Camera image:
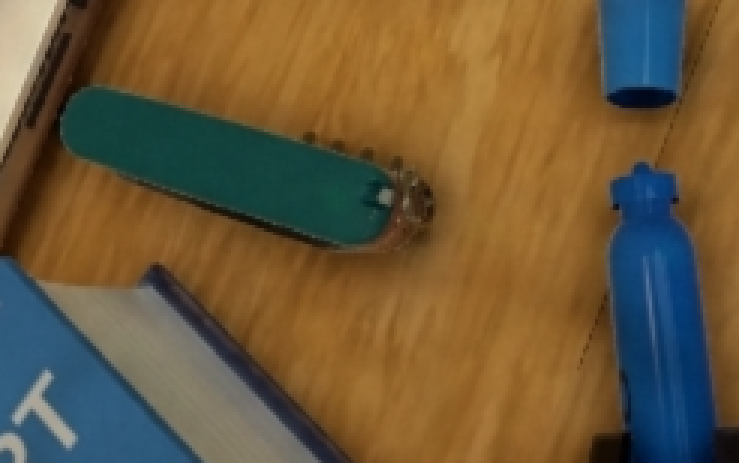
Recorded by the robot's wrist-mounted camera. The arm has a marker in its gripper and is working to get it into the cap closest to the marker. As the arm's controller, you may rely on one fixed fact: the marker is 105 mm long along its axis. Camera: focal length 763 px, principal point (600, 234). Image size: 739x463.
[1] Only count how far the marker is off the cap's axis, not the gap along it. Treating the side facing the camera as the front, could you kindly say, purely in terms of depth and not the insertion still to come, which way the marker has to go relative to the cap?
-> Toward the back

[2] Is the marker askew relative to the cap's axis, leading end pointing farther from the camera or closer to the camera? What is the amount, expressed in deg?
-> 1° closer

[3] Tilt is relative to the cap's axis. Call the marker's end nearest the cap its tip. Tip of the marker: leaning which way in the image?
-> Left

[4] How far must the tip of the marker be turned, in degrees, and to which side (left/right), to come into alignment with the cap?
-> 7 degrees, right

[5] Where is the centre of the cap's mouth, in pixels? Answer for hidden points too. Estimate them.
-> (641, 98)

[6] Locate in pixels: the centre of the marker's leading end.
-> (640, 161)

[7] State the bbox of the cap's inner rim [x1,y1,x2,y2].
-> [606, 87, 676, 108]

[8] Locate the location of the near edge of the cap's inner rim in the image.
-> (641, 87)

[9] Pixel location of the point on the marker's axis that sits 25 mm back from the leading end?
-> (655, 293)

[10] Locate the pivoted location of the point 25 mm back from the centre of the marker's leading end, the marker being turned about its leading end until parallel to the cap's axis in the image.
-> (639, 293)

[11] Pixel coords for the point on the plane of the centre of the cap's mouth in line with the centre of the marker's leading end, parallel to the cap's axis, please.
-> (640, 86)
